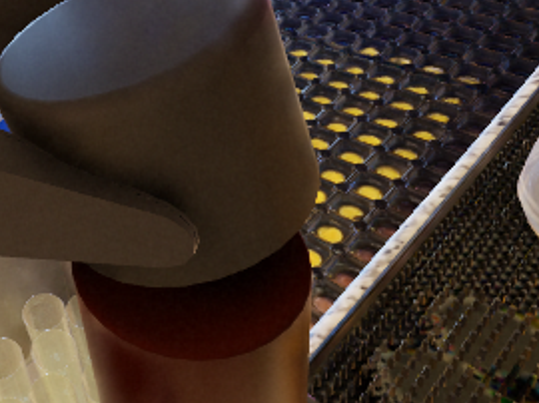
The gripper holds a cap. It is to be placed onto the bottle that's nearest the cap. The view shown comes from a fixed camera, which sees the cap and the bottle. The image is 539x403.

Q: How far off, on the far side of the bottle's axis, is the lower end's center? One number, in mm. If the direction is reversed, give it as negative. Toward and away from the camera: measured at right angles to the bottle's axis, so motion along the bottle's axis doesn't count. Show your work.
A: Lower end at (180, 188), bottle at (183, 250)
Gap along the axis ≈ 5.5 mm
Pushed straight on, it lands at (183, 218)
Its miss has a component of 31.7 px away from the camera
Scale that way ≈ 6.21 px/mm
Offset = 31.7 / 6.21 = 5.1 mm
So: 5.1

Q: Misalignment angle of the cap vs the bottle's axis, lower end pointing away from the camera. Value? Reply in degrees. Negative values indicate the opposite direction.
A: -6

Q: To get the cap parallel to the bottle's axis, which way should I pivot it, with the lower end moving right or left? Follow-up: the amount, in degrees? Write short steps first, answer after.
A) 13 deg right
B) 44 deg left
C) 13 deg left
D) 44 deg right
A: Lower end at (180, 188)
20 mm back along its center line: (126, 56)
If it were straight, that would be at (168, 57)
The difference has a component of 42.7 px left
At about 9.47 px/mm, that's 42.7 / 9.47 = 4.5 mm
Its back end leans asin(4.5 / 20) = 13° that way, so its lower end points right
So: C

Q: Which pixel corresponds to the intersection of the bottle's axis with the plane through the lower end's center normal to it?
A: (180, 220)
